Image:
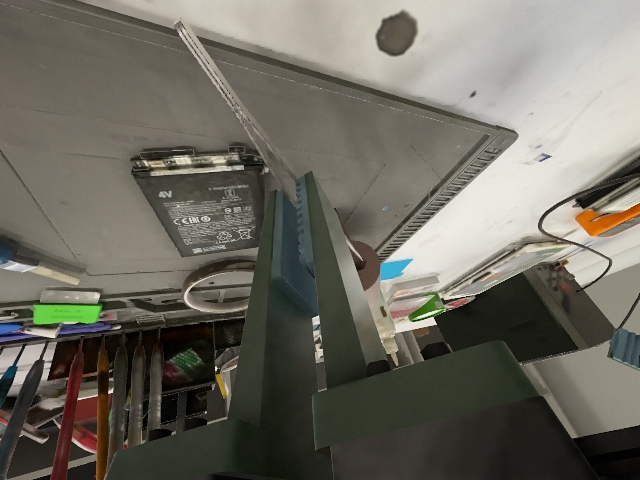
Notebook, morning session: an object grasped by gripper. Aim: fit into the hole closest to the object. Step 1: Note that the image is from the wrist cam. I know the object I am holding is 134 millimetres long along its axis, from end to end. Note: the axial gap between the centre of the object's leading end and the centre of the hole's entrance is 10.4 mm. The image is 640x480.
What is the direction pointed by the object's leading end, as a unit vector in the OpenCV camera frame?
[0.38, 0.50, 0.78]
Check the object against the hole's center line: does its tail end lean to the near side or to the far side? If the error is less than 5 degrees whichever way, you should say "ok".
far side
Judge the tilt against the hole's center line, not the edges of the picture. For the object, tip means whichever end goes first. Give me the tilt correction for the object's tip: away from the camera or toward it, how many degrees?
Away from the camera, 6°
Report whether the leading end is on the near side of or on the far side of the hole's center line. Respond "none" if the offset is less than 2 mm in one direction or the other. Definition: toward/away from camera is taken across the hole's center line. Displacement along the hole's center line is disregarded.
near side
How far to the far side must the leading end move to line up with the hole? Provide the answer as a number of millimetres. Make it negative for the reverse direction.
5
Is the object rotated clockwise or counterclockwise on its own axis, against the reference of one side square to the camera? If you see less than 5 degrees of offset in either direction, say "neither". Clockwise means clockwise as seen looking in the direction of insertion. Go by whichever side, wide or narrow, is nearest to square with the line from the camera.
clockwise
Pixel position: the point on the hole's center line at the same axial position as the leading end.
[348, 259]
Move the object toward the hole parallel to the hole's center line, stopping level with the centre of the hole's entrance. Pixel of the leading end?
[350, 273]
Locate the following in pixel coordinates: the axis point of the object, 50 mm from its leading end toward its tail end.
[319, 223]
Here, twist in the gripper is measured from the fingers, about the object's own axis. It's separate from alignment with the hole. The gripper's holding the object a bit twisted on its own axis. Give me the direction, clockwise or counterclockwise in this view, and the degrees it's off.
Counterclockwise, 5°
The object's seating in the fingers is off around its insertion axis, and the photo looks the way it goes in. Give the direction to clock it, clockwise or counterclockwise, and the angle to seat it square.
clockwise, 5°
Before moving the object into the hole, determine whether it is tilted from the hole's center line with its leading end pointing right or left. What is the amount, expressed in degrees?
right, 10 degrees
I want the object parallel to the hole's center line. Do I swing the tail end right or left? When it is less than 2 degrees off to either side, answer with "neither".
right
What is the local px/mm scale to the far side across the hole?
1.4
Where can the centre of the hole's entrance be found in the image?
[350, 265]
